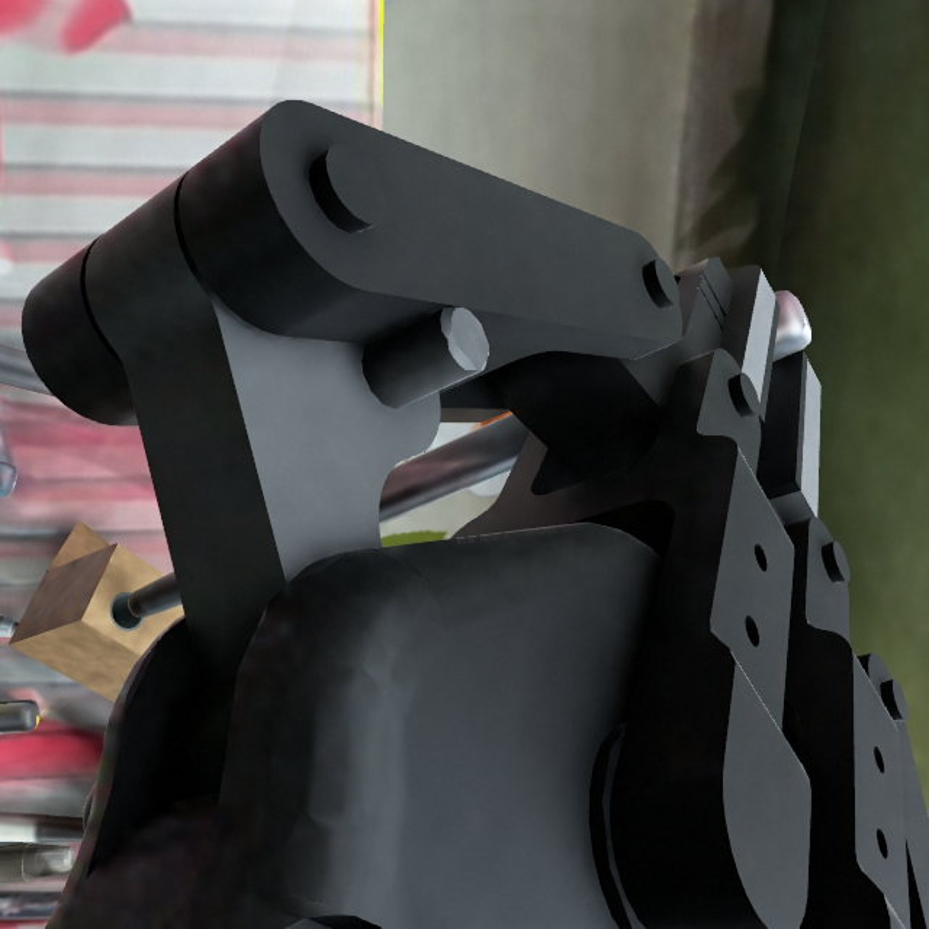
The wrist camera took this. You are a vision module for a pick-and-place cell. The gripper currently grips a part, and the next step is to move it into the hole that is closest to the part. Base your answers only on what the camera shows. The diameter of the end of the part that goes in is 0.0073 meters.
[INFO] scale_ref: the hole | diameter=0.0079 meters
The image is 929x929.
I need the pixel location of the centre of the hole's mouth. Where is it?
[127, 611]
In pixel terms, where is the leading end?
[137, 605]
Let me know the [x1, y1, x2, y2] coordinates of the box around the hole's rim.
[112, 594, 142, 628]
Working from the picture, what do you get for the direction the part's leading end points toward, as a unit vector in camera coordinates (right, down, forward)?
[-0.81, 0.35, 0.47]
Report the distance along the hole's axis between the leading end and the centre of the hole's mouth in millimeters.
6 mm
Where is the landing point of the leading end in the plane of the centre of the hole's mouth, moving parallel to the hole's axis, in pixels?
[123, 610]
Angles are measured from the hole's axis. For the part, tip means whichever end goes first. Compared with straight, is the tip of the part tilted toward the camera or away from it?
The tip is tilted 6° toward the camera.
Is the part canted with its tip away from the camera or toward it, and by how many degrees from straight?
Tip toward the camera, 6°
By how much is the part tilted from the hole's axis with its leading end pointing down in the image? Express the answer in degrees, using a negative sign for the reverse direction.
3
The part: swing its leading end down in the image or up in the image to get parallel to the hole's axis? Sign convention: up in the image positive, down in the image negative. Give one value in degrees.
3
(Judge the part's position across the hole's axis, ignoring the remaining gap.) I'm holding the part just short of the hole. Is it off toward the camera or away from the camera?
It's off toward the camera.
